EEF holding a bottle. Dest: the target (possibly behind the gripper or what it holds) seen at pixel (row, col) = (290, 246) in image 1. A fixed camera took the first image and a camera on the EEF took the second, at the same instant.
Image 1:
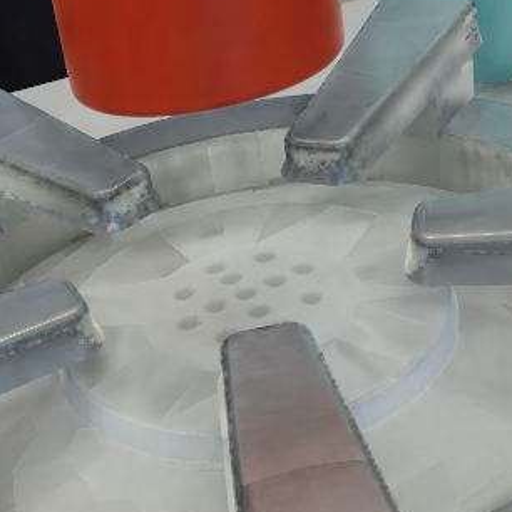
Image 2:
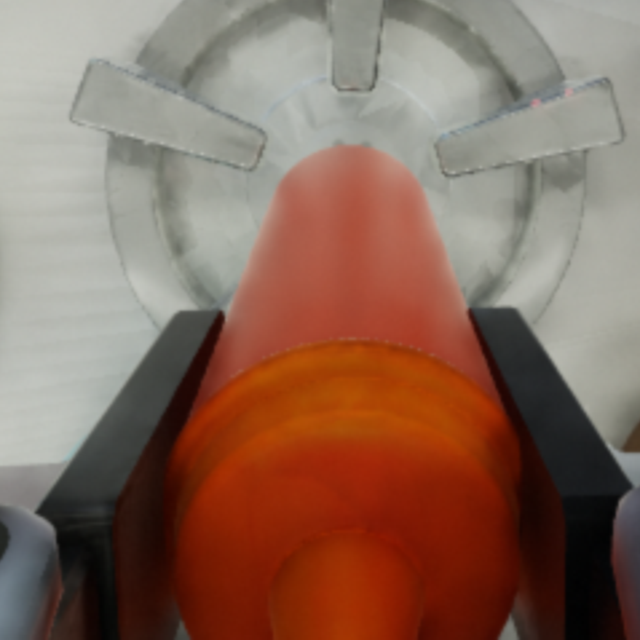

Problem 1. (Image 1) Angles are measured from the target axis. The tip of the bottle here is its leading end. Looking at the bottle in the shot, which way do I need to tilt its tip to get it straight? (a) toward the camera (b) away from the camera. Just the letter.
b

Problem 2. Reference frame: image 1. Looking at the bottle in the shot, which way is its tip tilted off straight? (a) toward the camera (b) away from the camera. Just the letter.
a

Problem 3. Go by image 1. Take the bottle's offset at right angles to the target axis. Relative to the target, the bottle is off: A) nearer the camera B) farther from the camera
B
